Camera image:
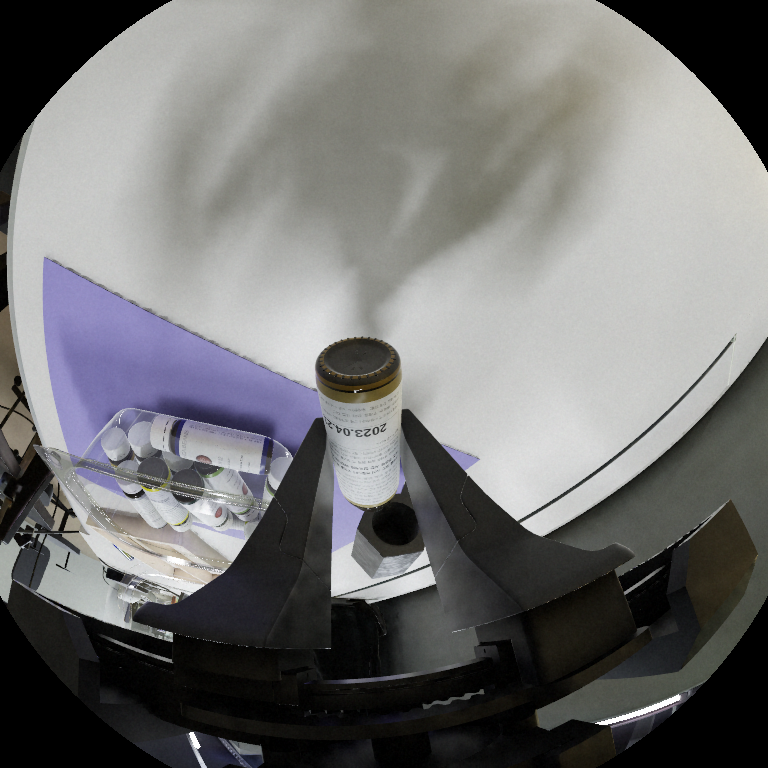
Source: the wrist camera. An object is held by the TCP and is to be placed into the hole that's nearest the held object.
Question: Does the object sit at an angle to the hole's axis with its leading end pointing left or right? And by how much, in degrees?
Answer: 10° right
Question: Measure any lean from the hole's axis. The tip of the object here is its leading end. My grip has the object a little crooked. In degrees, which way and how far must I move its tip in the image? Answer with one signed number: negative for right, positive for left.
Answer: 10°
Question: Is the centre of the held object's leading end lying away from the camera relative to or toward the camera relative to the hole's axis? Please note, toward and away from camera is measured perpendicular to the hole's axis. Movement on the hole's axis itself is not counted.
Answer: Toward
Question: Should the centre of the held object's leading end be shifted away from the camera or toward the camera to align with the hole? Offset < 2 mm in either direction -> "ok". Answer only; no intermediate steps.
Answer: Away
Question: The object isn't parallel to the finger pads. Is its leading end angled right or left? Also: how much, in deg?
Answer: 0°
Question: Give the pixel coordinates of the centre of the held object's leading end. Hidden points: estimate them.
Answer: [370, 495]
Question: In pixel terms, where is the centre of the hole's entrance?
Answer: [396, 523]
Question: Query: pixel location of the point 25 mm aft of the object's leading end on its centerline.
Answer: [366, 460]
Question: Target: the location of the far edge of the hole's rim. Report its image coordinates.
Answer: [402, 503]
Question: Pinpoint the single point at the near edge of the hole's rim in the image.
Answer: [389, 544]
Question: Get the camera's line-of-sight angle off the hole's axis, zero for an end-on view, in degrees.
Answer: 26
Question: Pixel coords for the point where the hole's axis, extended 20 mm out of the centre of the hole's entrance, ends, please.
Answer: [404, 506]
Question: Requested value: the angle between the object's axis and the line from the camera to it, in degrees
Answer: 31
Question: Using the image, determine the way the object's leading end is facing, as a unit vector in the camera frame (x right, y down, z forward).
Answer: [0.02, 0.78, 0.62]
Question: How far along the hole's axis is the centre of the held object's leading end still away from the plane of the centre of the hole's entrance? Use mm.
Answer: 32.5 mm
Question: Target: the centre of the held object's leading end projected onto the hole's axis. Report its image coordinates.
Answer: [410, 494]
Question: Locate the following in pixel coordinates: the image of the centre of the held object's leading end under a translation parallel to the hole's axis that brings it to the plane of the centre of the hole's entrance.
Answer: [363, 524]
